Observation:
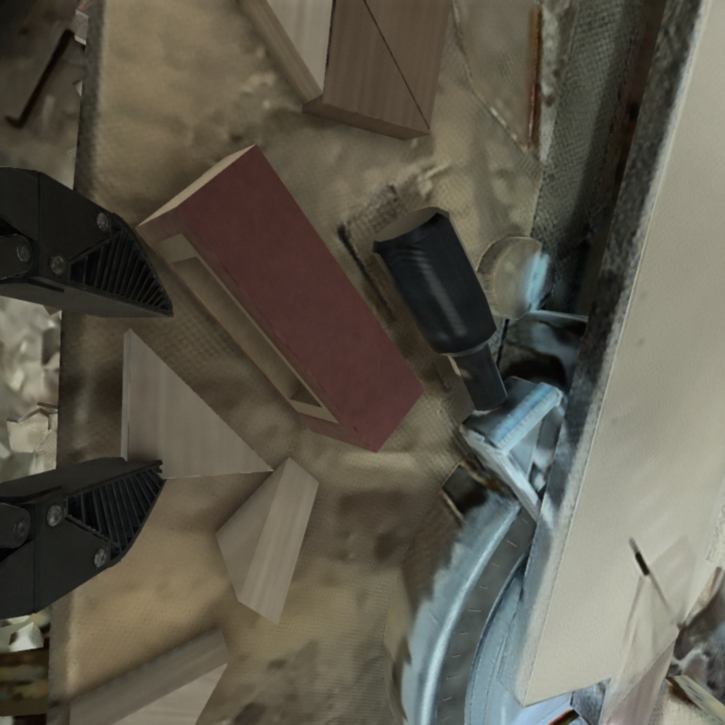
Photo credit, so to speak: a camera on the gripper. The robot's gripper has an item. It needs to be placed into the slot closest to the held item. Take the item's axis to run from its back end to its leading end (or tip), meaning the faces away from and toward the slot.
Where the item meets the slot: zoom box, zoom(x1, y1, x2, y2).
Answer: zoom(110, 190, 450, 530)
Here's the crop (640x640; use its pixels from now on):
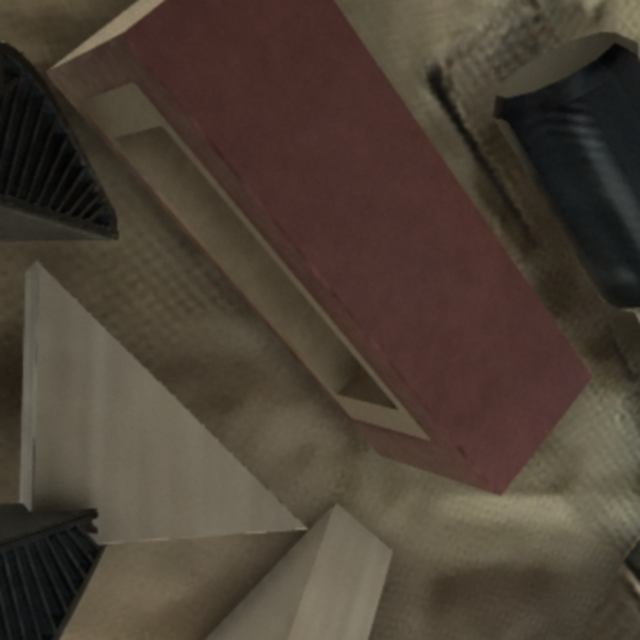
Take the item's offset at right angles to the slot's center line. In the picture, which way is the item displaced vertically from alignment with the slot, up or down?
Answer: Down
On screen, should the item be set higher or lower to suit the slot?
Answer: higher
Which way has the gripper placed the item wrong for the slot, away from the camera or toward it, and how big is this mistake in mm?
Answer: Away from the camera, 3.7 mm.
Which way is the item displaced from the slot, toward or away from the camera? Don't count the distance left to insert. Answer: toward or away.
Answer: away
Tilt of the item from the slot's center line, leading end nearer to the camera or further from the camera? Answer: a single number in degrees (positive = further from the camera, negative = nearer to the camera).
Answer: -1
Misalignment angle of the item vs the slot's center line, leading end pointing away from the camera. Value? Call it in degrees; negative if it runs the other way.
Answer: -1
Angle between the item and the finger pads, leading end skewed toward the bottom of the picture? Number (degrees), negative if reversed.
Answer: -44
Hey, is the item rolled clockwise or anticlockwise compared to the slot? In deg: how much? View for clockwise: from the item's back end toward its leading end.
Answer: 10 degrees anticlockwise
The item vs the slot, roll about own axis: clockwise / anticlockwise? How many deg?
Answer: 10 degrees anticlockwise
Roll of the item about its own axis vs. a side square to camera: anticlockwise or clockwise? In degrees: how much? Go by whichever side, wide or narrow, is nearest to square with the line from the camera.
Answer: 9 degrees clockwise
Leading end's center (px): (167, 400)
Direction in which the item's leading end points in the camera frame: [0.62, -0.69, 0.38]
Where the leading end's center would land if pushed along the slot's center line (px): (272, 296)
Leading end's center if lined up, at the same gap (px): (154, 384)
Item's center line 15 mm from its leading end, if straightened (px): (110, 458)
